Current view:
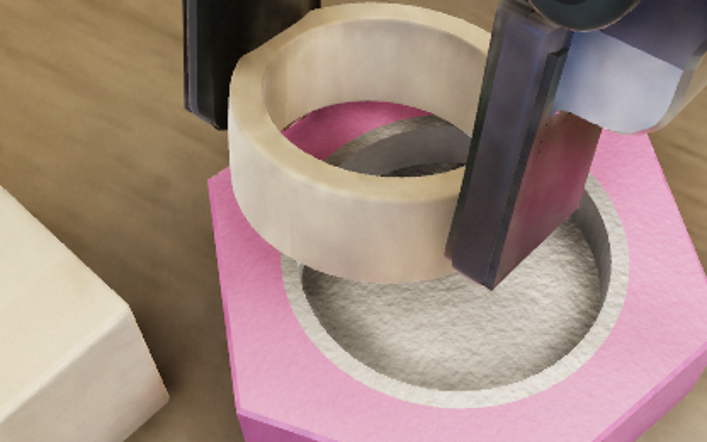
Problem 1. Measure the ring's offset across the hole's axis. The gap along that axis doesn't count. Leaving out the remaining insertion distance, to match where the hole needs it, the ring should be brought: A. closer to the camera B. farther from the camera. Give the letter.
A

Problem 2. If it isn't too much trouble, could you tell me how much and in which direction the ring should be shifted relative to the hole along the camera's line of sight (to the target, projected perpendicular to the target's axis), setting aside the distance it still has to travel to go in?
8.2 mm toward the camera

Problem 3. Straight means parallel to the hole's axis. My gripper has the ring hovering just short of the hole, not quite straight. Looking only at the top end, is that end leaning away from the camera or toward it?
Away from the camera.

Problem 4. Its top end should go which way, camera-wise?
Toward the camera.

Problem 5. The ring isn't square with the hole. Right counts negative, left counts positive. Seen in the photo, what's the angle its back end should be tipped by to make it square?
5°

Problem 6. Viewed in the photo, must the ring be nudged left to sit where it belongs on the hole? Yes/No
No
